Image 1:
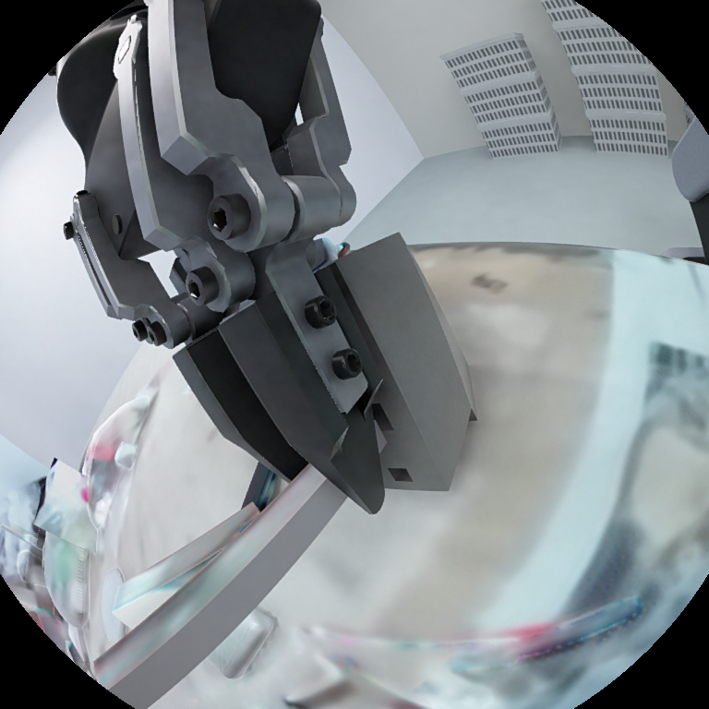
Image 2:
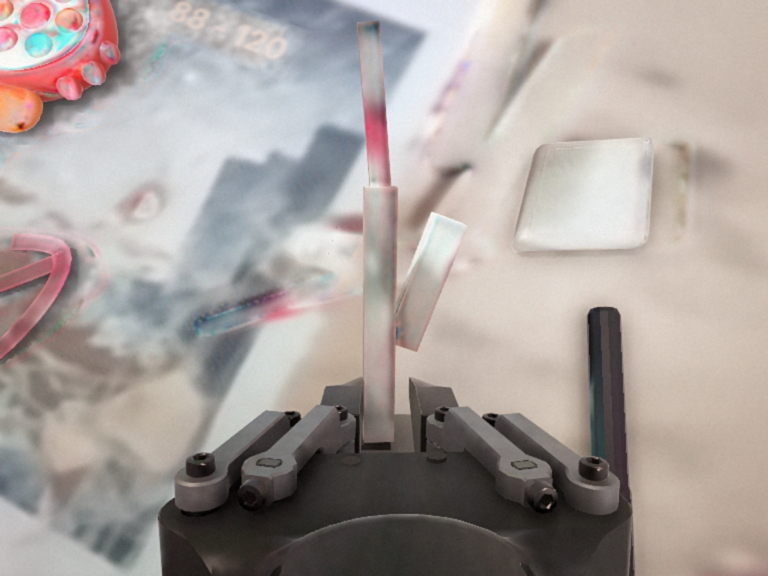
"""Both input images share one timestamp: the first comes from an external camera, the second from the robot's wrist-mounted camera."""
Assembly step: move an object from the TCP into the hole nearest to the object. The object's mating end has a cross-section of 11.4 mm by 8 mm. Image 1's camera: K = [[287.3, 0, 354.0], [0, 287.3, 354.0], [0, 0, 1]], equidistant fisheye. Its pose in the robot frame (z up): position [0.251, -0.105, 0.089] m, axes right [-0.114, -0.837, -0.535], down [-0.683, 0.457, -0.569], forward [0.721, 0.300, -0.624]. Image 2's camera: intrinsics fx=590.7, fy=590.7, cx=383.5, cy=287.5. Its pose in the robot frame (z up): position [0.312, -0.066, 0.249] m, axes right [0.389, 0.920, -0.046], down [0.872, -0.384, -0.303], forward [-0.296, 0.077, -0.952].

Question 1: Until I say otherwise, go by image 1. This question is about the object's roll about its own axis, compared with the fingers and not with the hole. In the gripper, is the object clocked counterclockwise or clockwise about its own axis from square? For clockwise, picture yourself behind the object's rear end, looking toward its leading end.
counterclockwise
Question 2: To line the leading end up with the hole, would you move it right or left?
left
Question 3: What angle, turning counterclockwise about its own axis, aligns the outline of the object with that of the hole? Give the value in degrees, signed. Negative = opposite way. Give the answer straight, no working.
-4
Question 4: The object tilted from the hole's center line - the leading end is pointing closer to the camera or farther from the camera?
farther
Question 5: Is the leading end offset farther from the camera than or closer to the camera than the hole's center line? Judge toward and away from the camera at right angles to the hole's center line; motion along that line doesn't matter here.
farther
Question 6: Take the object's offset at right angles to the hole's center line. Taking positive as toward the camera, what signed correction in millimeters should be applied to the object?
+4.4 mm
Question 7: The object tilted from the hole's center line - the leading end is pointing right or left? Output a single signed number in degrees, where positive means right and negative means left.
+5
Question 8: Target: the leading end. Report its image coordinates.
[366, 433]
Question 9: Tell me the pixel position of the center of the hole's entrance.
[367, 418]
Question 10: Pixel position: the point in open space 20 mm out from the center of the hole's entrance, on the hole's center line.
[332, 471]
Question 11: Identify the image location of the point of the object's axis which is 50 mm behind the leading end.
[247, 571]
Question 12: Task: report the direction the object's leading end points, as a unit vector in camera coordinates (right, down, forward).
[0.48, -0.39, 0.79]
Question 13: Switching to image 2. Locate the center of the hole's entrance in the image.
[372, 445]
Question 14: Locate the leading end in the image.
[378, 437]
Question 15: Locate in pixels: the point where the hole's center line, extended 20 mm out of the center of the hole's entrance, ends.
[373, 391]
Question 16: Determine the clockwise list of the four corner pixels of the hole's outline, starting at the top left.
[354, 439], [390, 439], [391, 450], [354, 450]
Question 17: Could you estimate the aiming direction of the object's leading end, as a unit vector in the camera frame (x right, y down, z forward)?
[0.01, 0.97, 0.25]
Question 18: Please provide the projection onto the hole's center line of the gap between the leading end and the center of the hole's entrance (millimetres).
1.3 mm
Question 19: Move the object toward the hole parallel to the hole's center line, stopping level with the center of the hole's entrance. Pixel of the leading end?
[378, 440]
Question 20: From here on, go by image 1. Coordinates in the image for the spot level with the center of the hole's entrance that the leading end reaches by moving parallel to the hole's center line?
[368, 430]
